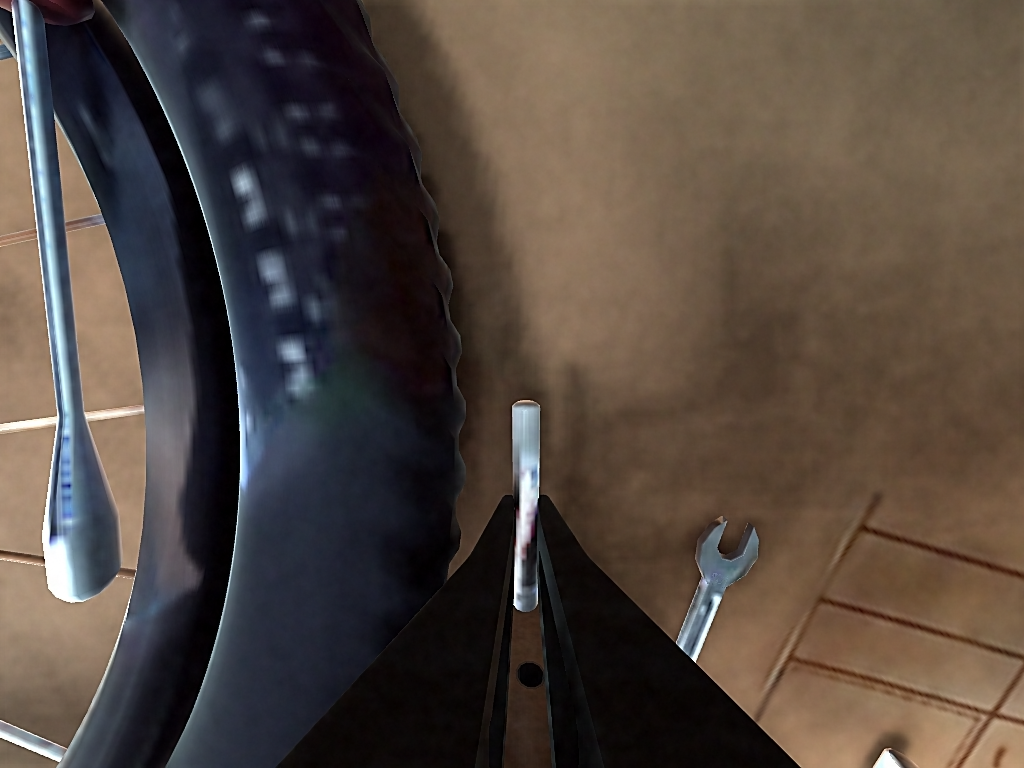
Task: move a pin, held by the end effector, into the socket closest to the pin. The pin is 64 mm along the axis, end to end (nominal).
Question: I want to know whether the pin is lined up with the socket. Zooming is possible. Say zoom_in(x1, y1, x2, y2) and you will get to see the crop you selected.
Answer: zoom_in(430, 500, 650, 720)
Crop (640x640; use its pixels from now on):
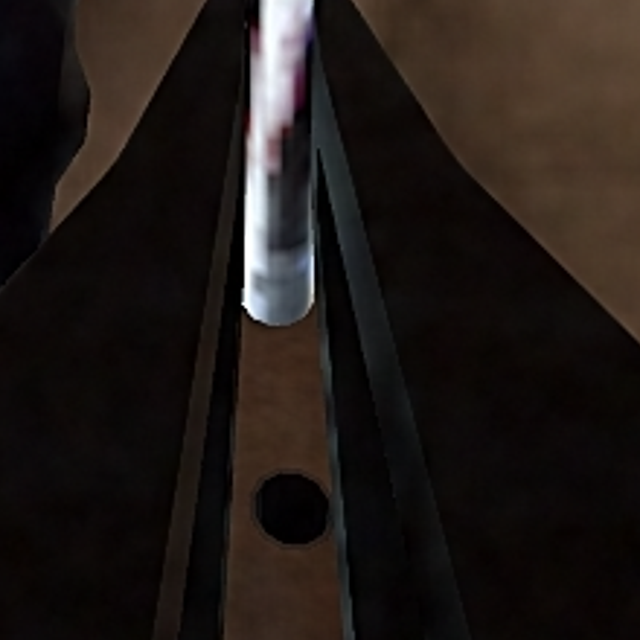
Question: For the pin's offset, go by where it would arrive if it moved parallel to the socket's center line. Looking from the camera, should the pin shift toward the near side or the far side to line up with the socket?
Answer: Near side
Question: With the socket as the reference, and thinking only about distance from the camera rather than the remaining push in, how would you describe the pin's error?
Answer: Further from the camera than the target
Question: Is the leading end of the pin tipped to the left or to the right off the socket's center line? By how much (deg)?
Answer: 4 degrees right
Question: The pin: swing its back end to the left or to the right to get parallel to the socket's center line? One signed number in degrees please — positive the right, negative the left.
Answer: 4
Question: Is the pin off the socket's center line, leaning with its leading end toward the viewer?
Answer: no
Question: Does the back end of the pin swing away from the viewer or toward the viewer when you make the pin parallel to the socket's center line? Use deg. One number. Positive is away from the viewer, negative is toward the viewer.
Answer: 4
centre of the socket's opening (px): x=292, y=507
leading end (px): x=277, y=304
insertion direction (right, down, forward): [-0.07, 0.98, 0.17]
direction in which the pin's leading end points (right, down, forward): [0.01, 0.97, 0.24]
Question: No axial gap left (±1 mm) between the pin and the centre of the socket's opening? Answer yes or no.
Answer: no
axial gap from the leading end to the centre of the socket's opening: 22.7 mm
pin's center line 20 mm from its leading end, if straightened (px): x=291, y=130
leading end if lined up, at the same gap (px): x=308, y=320
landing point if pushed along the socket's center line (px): x=262, y=489
